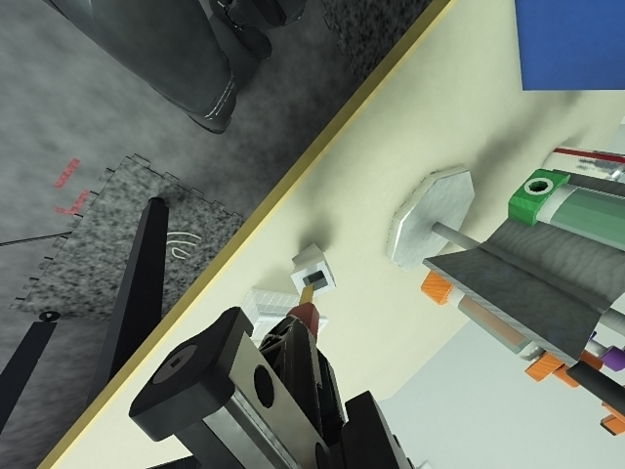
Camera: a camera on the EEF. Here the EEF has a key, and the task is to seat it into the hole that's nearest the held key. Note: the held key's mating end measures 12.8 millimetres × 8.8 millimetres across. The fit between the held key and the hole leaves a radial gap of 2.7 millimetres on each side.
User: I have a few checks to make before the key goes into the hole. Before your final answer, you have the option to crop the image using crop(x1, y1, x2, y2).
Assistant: crop(260, 240, 360, 340)
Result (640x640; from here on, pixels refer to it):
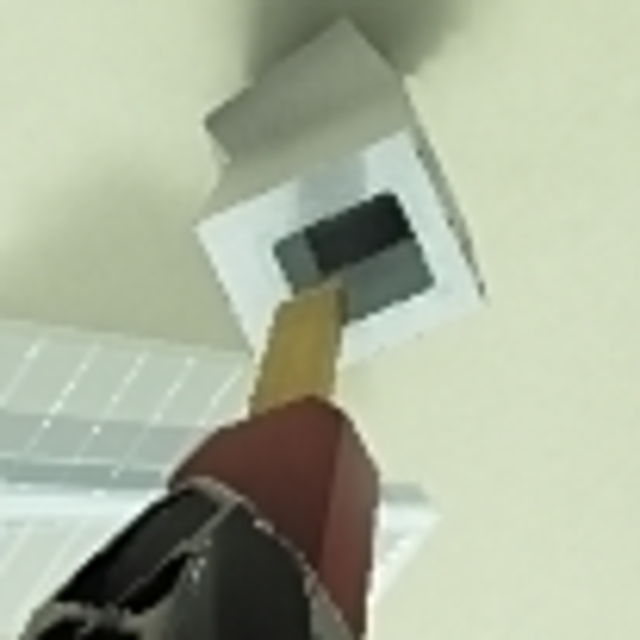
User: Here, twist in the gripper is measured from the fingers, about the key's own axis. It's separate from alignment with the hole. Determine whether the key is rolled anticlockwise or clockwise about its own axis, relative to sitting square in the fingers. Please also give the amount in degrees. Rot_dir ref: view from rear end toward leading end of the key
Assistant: Clockwise, 1 degree
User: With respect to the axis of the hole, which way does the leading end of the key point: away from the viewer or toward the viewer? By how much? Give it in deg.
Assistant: Toward, 15 degrees
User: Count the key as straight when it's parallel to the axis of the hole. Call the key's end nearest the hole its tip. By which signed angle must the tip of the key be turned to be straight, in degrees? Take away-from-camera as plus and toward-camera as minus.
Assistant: +15°
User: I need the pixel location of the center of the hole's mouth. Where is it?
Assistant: (353, 264)
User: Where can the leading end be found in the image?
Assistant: (313, 294)
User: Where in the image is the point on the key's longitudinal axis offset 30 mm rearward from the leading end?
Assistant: (279, 452)
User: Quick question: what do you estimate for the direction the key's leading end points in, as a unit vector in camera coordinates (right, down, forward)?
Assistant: [0.10, -0.30, 0.95]
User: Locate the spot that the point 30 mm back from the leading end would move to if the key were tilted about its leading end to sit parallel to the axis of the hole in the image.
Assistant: (298, 383)
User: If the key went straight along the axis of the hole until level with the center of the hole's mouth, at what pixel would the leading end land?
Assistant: (317, 273)
